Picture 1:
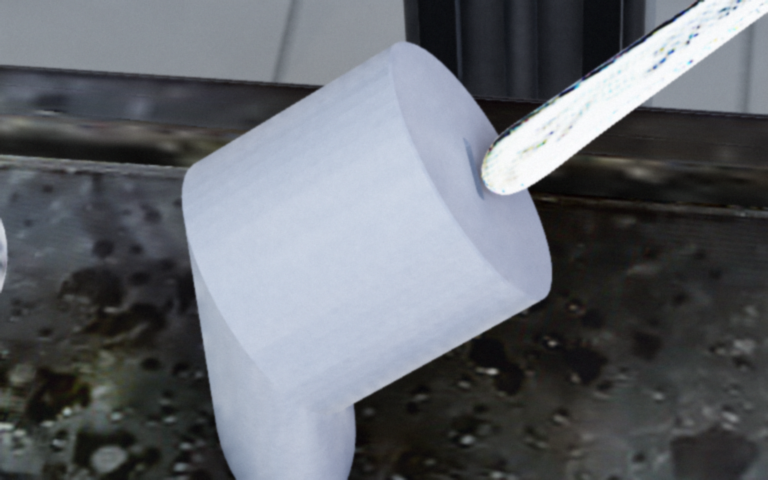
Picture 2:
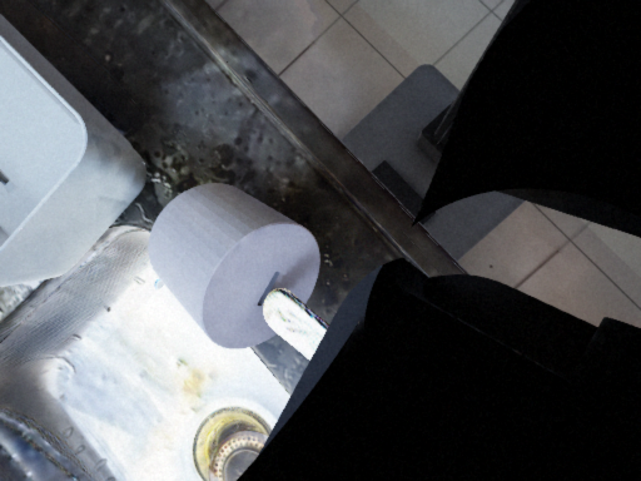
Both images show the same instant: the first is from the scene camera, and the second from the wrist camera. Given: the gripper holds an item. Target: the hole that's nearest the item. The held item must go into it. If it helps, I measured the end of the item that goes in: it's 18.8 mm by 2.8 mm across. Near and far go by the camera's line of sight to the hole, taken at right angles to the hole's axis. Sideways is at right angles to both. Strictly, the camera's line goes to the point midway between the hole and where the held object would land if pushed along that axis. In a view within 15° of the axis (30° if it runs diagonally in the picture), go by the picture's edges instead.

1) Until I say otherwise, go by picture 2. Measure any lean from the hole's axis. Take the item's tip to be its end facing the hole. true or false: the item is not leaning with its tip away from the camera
false

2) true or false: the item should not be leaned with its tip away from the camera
true

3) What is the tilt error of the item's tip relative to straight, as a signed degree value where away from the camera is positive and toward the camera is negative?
+5.2°

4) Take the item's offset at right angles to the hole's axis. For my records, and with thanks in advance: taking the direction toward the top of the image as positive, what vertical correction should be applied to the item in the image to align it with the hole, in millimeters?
+3.7 mm

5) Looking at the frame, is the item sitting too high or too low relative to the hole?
Too low
